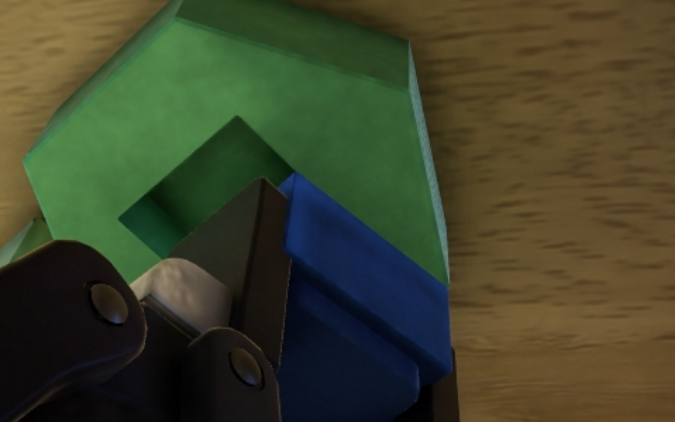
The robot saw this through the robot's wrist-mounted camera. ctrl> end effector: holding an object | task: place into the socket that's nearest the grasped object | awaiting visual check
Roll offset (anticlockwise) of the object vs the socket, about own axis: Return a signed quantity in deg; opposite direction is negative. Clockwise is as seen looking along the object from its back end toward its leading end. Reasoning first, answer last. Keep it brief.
Across its leading end, its midline runs from [229, 232] to [380, 341]
Matched to the socket, that would run from [235, 227] to [373, 346]
So it's rolled about 5° anticlockwise
Answer: +5

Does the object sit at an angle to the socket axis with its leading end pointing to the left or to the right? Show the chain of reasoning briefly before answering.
Leading end at [306, 288]
20 mm back along its center line: [297, 375]
If it were straight, that would be at [295, 366]
The difference has a component of 3.9 px to the right
At about 6.9 px/mm, that's 3.9 / 6.9 = 0.6 mm
Its back end leans asin(0.6 / 20) = 2° that way, so its leading end points to the left
Answer: left

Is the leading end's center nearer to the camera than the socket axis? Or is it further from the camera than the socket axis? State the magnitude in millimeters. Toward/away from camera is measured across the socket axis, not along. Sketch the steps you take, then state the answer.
Leading end at [306, 288], socket at [238, 227]
Gap along the axis ≈ 30.2 mm
Pushed straight in, it lands at [319, 197]
Its miss has a component of 45.7 px nearer to the camera
Scale that way ≈ 4.62 px/mm
Offset = 45.7 / 4.62 = 9.9 mm
Answer: nearer, 9.9 mm

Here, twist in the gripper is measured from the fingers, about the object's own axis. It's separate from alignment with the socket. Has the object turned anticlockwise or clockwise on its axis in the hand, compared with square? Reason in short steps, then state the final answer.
Across its leading end, its midline runs from [229, 232] to [380, 341]
Square in the fingers, that would run from [235, 226] to [373, 346]
So it's rolled about 5° anticlockwise
Answer: anticlockwise

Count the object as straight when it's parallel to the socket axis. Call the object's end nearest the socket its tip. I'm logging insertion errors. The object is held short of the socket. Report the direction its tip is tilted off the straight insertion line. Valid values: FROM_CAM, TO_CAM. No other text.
TO_CAM

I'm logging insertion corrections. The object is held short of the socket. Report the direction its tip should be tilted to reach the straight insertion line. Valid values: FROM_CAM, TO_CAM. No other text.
FROM_CAM

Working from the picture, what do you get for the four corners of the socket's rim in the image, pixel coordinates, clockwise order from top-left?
[116, 218], [237, 114], [362, 236], [239, 328]

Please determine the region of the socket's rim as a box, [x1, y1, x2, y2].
[116, 114, 362, 328]

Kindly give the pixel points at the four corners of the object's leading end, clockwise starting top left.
[168, 289], [295, 169], [449, 288], [316, 391]

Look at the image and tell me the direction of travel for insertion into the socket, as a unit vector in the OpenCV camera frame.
[0.09, -0.50, 0.86]

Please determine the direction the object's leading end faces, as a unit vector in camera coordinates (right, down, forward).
[0.08, -0.57, 0.82]

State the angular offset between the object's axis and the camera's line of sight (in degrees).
39°
